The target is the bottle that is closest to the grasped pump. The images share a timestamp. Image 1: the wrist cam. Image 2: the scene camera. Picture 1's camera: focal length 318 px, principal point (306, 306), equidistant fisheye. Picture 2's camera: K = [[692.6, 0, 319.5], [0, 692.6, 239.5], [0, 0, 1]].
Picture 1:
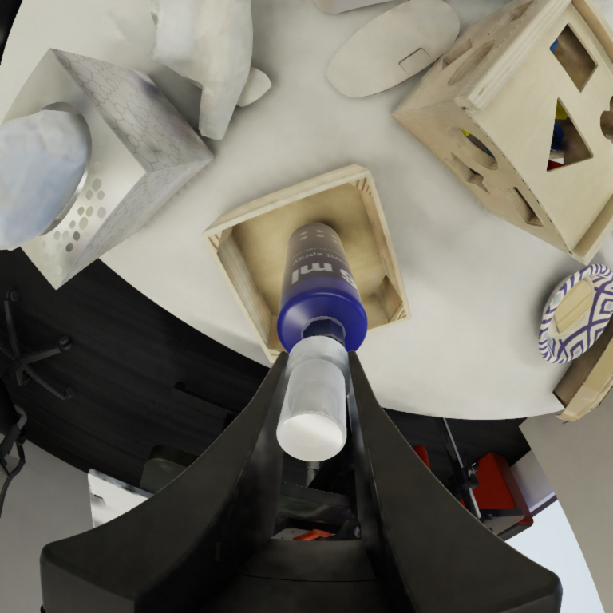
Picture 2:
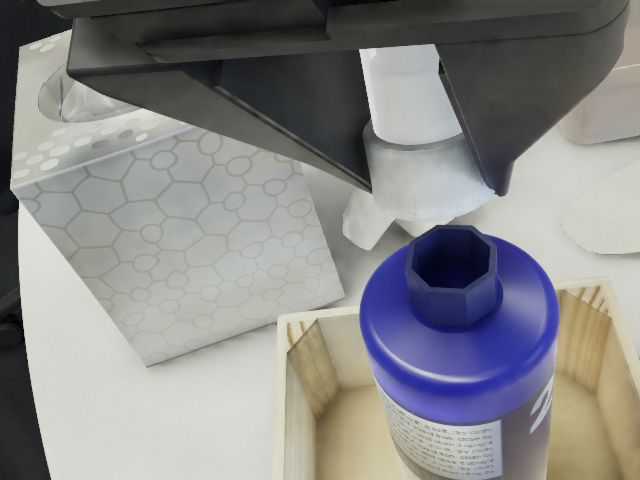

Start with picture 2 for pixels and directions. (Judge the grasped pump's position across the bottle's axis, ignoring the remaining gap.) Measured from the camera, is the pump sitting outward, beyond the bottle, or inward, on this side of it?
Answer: Outward
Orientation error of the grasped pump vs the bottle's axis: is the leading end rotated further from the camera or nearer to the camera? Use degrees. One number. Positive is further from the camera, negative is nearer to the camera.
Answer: -13.5
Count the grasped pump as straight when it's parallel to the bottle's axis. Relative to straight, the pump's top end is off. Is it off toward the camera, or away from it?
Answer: away
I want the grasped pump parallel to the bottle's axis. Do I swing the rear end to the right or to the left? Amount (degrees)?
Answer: right, 1.5°
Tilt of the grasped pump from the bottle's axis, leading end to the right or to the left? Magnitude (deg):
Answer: right, 1.5°
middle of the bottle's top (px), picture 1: (324, 351)
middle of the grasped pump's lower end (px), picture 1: (318, 364)
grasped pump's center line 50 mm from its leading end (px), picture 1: (311, 437)
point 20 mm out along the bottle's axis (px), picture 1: (327, 378)
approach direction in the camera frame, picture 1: [-0.02, -0.49, 0.87]
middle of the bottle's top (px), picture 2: (450, 257)
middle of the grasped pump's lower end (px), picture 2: (434, 187)
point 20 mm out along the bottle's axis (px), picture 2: (444, 198)
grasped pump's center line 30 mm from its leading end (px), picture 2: (416, 60)
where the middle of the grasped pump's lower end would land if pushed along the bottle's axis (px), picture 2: (440, 237)
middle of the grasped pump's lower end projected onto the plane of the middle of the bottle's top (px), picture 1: (317, 342)
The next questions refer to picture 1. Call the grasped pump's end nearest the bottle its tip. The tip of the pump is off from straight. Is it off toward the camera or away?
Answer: away
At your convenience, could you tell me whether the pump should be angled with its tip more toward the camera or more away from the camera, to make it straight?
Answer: Toward
